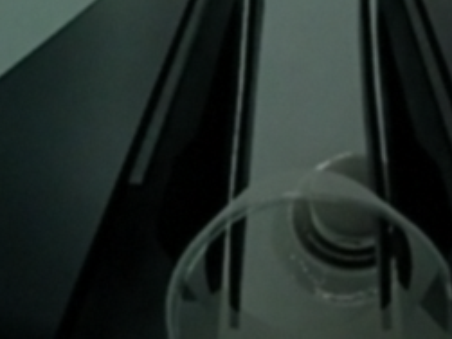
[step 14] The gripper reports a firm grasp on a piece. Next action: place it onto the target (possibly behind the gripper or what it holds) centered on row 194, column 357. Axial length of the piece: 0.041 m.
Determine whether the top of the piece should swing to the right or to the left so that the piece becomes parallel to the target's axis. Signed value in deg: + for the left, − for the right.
2
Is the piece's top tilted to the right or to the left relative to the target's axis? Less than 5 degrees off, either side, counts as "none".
none
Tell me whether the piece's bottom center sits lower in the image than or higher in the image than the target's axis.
lower
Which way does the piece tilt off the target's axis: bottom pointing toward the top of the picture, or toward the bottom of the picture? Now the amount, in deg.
14 degrees up
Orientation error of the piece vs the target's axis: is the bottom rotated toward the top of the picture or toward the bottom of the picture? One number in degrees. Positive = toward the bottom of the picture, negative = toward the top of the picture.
-14
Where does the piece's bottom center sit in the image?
[307, 251]
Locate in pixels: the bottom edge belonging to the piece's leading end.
[305, 331]
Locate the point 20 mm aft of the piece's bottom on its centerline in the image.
[309, 277]
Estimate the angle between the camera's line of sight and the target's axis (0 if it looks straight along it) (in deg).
10
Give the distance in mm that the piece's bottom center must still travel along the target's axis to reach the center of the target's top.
Hard to tell from nearly end-on: about 0 to 11 mm. A look from the side would help.
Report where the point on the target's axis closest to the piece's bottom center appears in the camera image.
[359, 186]
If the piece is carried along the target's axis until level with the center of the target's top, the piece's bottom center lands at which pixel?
[308, 255]
